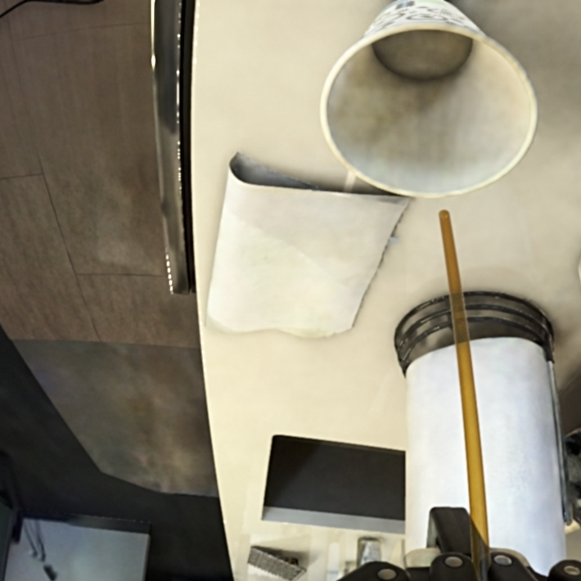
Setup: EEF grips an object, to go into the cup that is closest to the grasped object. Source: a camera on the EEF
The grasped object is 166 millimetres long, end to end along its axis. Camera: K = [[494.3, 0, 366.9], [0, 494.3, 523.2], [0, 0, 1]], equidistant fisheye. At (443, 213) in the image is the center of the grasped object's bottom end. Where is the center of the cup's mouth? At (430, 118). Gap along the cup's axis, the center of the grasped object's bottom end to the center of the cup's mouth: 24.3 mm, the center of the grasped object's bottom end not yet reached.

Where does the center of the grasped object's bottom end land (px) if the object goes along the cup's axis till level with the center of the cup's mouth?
(440, 181)

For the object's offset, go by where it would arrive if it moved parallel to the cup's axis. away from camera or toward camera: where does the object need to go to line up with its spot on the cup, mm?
toward camera, 34.5 mm

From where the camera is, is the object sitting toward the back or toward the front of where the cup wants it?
back

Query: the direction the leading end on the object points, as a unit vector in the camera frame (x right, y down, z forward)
[0.01, -0.94, 0.34]

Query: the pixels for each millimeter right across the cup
2.5

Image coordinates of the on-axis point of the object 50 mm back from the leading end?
(455, 291)

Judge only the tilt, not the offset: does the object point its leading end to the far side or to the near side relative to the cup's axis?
far side

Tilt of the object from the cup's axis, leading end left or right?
left

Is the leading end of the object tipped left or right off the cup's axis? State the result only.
left
